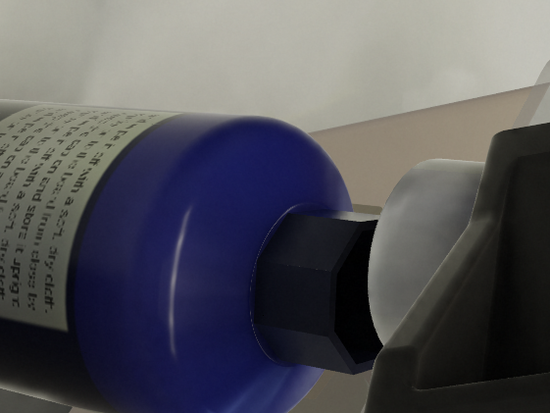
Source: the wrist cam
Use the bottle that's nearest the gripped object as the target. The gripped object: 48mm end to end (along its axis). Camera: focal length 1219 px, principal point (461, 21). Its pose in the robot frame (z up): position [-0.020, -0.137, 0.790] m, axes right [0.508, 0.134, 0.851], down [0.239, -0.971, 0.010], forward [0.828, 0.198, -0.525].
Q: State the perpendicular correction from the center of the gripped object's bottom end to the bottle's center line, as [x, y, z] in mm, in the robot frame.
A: [3.4, -6.0, 0.0]
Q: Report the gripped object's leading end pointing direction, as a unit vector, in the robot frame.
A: [-0.01, 0.00, -1.00]
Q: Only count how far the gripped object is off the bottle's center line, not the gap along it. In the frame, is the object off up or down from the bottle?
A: up
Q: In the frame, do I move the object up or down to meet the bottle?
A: down
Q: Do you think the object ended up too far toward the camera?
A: Yes
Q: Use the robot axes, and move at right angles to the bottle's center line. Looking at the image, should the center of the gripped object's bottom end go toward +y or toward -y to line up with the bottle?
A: -y
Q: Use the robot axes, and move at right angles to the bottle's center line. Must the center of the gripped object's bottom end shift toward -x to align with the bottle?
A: no
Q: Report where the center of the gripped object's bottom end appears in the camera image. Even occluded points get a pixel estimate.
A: (425, 259)
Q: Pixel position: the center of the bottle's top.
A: (375, 294)
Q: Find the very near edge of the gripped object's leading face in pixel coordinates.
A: (368, 249)
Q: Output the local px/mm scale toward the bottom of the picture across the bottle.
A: 6.9
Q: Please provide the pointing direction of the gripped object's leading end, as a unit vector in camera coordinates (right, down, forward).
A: [-0.85, -0.02, 0.52]
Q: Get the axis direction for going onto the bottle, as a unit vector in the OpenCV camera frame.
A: [-0.85, -0.01, 0.53]
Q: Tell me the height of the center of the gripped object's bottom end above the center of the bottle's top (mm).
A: 10 mm
